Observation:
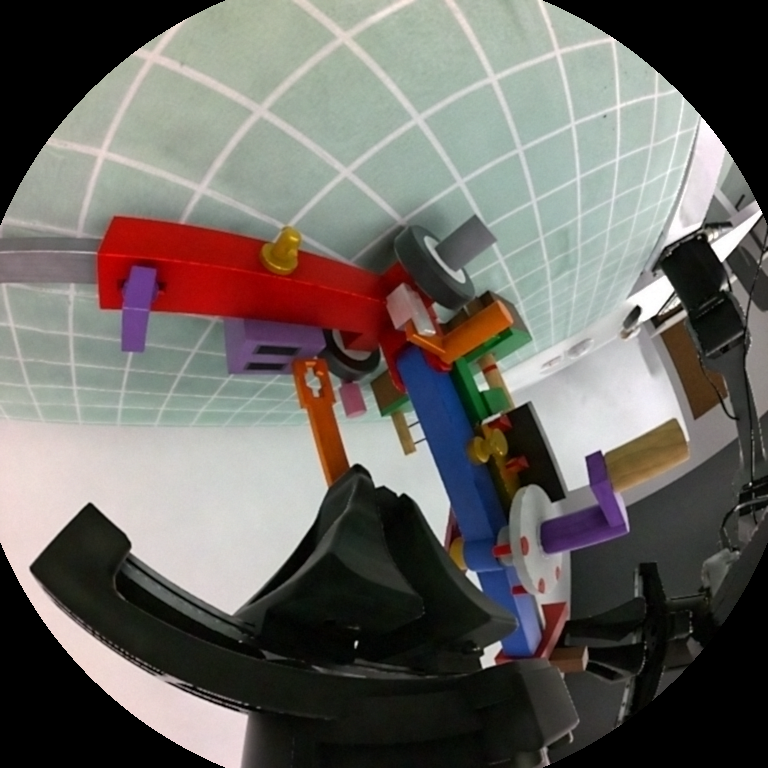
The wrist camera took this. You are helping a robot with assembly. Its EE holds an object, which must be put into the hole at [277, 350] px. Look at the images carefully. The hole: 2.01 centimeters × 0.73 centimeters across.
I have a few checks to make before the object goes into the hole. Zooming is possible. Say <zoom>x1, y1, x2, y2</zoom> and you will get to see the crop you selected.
<zoom>210, 290, 400, 480</zoom>
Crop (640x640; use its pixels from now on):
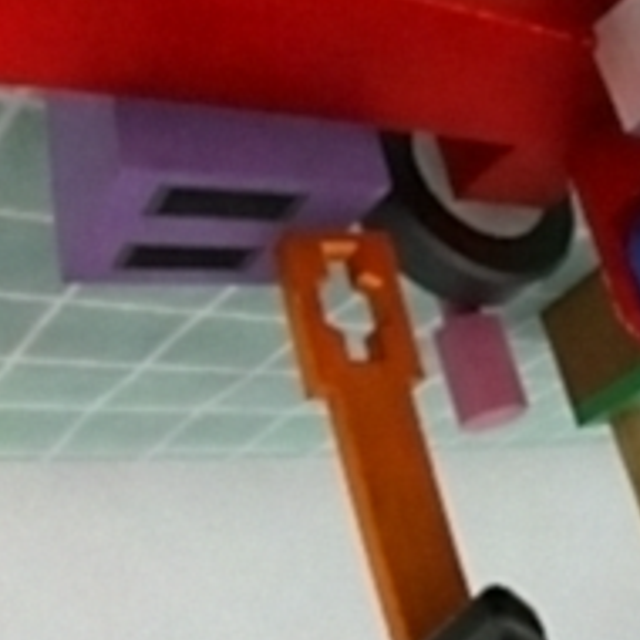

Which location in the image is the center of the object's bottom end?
(330, 238)

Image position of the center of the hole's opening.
(227, 204)

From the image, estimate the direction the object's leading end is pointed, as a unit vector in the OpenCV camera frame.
[-0.31, -0.90, 0.31]

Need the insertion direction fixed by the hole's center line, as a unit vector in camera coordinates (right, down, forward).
[-0.32, -0.90, 0.29]

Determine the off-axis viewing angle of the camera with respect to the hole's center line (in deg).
60.7°

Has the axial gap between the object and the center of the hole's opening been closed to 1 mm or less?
No

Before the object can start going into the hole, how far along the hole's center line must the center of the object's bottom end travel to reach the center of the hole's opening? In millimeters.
2.9 mm

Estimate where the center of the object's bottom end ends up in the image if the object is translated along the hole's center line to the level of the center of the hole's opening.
(326, 222)

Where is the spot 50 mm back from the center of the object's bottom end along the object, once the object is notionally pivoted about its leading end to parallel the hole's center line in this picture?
(419, 556)

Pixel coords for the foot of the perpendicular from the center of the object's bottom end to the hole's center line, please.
(230, 222)

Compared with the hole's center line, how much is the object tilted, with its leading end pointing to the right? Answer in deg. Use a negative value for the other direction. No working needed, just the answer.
1.0

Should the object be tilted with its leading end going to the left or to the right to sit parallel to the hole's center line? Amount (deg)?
Left, 1.0°

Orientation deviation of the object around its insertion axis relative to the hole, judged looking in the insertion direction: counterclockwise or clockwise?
counterclockwise

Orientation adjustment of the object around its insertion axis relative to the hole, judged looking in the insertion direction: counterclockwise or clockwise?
clockwise

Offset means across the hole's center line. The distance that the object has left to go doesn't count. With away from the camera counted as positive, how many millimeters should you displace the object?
-12.9 mm

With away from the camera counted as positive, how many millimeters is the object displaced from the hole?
12.9 mm

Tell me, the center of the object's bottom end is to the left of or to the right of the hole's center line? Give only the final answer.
Right
